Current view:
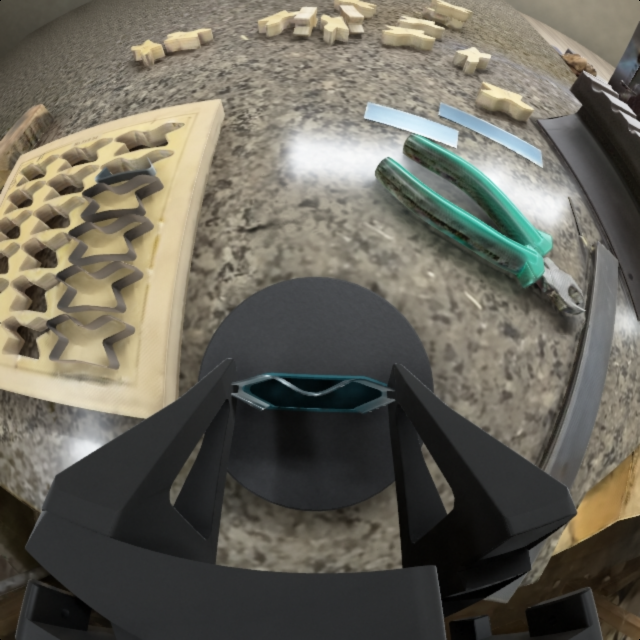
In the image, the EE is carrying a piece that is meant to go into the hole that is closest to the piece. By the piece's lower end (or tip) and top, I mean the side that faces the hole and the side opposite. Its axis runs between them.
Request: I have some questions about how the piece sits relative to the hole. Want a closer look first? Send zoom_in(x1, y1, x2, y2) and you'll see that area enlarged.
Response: zoom_in(170, 250, 440, 520)
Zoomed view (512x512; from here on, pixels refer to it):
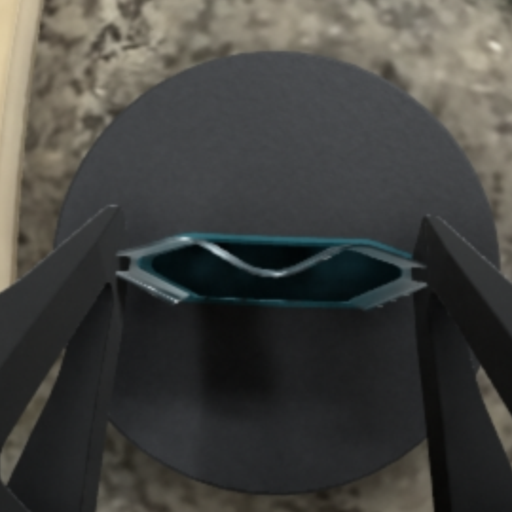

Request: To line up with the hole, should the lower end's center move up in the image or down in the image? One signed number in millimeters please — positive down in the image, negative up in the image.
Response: -0.3

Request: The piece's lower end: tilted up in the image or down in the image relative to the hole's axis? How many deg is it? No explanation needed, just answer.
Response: 3° up

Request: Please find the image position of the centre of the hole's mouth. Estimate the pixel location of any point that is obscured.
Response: x=276, y=271

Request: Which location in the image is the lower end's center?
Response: x=270, y=272

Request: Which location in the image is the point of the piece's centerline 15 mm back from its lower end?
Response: x=270, y=274

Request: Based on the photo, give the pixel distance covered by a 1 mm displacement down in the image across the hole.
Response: 4.4

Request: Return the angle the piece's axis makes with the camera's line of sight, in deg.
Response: 2

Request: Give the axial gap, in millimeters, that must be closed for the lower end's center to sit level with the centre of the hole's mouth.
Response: Can't tell exactly from nearly end-on: roughly 0 to 11 mm. A look from the side would settle it.

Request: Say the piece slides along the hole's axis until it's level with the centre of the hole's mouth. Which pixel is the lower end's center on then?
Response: x=270, y=272
